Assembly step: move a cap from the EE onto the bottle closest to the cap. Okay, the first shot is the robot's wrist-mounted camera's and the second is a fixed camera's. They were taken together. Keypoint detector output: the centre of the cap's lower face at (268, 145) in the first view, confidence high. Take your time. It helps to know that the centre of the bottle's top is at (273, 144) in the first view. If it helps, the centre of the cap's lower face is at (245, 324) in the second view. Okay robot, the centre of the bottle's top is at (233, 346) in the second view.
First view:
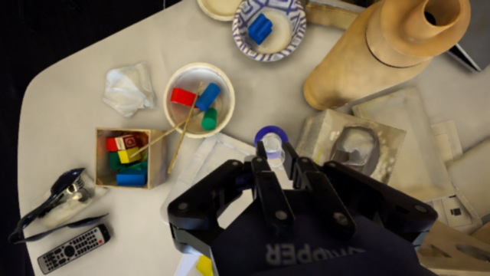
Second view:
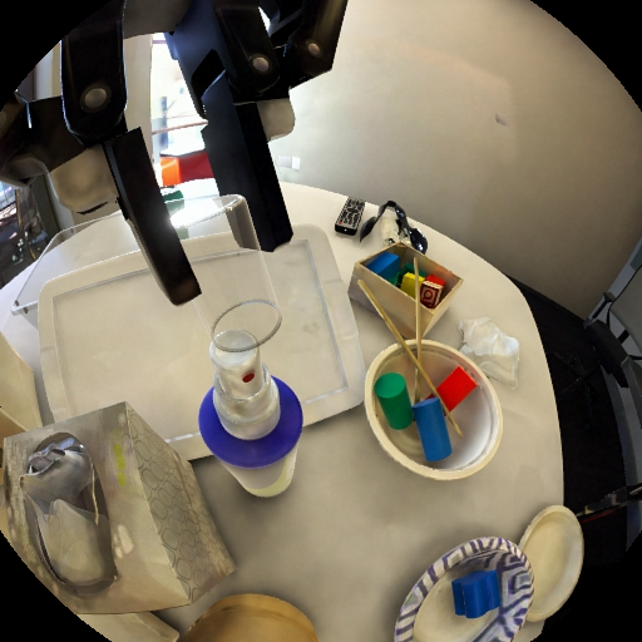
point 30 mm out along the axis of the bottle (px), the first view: (275, 146)
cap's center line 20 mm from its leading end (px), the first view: (271, 151)
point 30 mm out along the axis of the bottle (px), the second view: (221, 264)
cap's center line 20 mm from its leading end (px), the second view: (223, 268)
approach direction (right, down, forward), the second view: [-0.13, 0.69, 0.71]
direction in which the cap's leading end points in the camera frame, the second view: [0.13, 0.74, 0.66]
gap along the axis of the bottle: 5.0 mm
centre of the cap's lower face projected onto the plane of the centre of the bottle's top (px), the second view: (246, 334)
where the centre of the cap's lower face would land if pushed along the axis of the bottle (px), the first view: (268, 145)

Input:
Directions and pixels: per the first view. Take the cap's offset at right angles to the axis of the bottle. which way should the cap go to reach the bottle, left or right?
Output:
right

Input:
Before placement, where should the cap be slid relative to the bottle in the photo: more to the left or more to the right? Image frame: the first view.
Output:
It should be slid more to the right.

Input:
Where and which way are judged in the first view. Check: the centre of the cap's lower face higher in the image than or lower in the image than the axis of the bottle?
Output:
lower

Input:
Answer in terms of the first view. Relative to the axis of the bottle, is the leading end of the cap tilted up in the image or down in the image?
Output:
up

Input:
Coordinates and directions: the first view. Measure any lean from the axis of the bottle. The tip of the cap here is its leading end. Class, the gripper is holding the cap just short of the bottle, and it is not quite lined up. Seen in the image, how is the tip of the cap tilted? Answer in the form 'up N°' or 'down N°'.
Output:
up 13.8°

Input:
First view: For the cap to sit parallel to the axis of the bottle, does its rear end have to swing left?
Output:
yes
